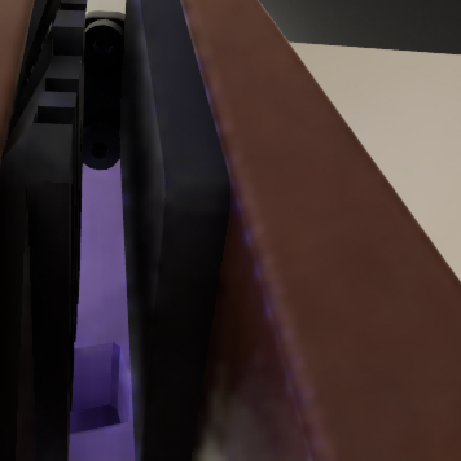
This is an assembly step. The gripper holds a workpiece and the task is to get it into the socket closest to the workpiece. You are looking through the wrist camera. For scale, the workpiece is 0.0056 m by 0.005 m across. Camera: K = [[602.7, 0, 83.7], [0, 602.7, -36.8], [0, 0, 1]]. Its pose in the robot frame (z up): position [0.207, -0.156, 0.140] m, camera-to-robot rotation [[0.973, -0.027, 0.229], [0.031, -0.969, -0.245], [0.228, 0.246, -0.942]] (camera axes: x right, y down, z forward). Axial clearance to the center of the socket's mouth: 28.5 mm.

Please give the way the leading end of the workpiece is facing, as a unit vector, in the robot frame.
[-0.01, -1.00, 0.05]
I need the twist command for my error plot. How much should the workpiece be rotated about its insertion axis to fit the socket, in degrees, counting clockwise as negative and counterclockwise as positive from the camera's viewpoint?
19°
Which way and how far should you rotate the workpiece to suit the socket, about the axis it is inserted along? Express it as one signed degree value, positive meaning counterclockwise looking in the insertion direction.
+19°
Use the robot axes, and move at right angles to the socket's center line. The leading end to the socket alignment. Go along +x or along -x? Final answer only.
-x
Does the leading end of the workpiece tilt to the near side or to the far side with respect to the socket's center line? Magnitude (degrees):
3° to the near side
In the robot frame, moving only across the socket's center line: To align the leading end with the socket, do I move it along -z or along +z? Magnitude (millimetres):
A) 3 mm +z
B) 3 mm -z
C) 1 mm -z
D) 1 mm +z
A
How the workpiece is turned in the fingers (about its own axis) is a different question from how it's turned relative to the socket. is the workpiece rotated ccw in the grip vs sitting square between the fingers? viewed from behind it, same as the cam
no
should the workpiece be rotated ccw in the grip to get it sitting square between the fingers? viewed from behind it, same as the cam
yes
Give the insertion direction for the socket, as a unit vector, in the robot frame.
[0.00, -1.00, 0.00]
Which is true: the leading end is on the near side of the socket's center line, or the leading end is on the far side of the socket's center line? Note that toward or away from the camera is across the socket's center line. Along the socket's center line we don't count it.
far side
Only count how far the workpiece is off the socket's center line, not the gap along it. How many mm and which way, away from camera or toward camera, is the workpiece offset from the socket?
3 mm away from the camera.
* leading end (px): (100, 160)
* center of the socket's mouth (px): (86, 385)
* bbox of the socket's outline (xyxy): [35, 343, 137, 435]
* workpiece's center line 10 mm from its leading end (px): (103, 78)
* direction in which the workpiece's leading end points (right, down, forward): [-0.03, 0.98, 0.20]
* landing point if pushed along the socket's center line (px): (91, 360)
